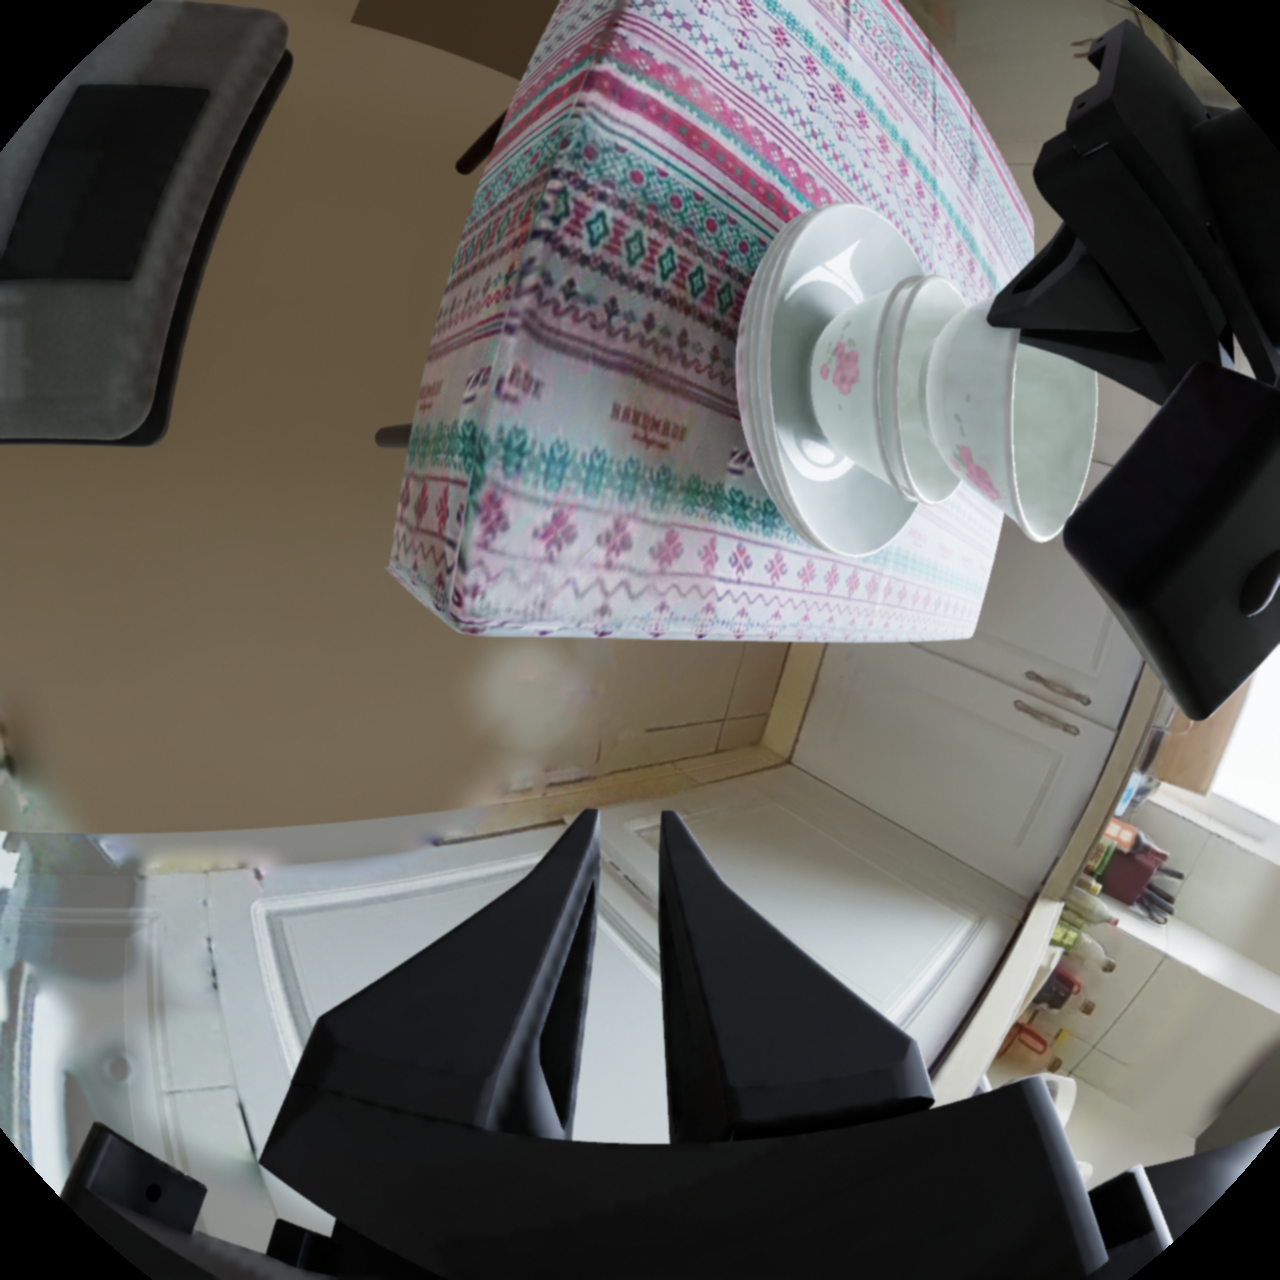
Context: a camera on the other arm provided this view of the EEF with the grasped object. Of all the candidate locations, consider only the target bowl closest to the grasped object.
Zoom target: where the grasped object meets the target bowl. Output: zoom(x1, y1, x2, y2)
zoom(780, 180, 1170, 570)
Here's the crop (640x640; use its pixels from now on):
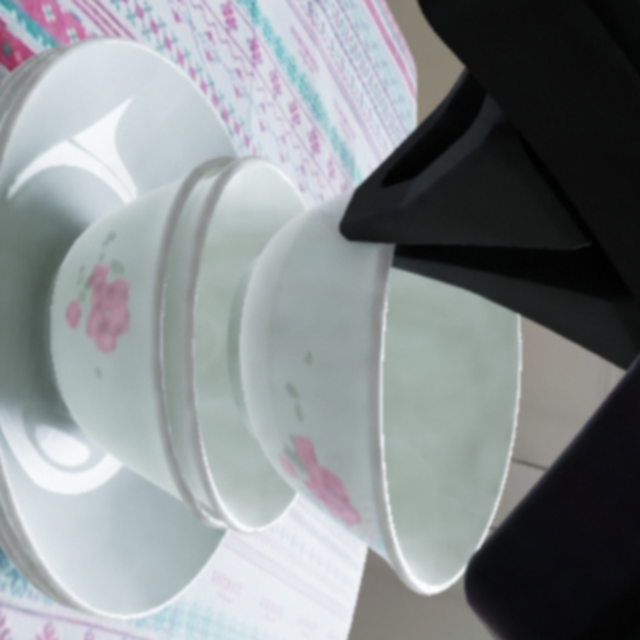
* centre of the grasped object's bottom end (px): (279, 349)
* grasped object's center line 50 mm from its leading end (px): (449, 372)
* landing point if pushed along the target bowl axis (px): (263, 347)
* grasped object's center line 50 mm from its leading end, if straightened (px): (456, 374)
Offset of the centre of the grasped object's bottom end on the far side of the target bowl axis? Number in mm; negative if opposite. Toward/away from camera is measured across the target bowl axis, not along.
-7.7
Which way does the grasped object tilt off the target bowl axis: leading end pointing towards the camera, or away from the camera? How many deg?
away, 9°
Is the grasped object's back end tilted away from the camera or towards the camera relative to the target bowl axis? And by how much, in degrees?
towards, 9°
